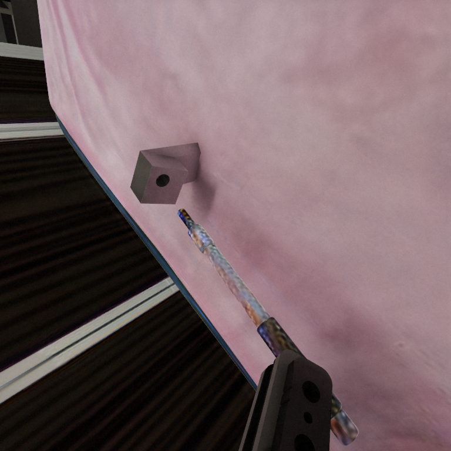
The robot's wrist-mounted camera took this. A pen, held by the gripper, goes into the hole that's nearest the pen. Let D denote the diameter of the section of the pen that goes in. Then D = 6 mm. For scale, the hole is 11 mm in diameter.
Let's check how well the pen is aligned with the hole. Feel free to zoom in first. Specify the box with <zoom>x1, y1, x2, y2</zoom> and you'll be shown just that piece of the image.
<zoom>120, 160, 220, 260</zoom>
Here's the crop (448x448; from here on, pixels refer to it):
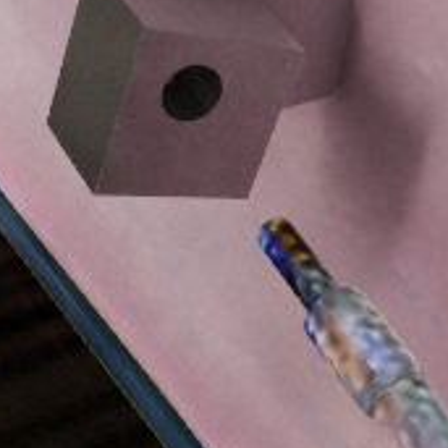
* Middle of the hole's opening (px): (192, 93)
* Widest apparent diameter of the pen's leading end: 39 px
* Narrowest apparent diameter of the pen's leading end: 26 px
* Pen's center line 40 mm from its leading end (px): (407, 410)
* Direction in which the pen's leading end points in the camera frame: [-0.56, -0.64, 0.53]
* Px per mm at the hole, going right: 5.8
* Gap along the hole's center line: 34.3 mm
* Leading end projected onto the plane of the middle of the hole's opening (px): (180, 112)
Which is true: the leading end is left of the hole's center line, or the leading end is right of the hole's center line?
Left
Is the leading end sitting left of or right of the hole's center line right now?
Left
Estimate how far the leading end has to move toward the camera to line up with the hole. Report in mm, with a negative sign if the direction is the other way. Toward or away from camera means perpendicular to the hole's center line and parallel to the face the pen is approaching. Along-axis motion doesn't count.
1.8
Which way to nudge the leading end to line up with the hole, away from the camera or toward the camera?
Toward
